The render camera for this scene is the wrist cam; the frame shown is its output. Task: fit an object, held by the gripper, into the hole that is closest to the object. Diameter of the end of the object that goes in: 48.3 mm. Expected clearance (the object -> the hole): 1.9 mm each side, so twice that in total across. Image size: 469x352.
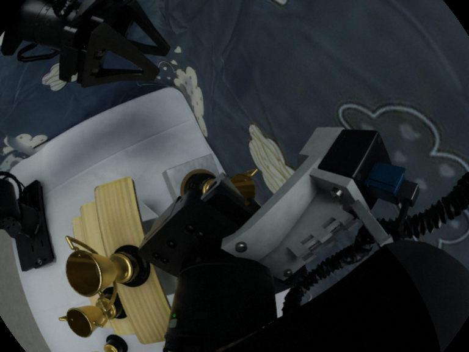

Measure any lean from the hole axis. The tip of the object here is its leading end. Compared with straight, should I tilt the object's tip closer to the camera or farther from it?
Closer to the camera.
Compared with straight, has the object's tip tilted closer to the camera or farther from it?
Farther from the camera.
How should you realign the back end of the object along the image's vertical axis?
Tilt it up
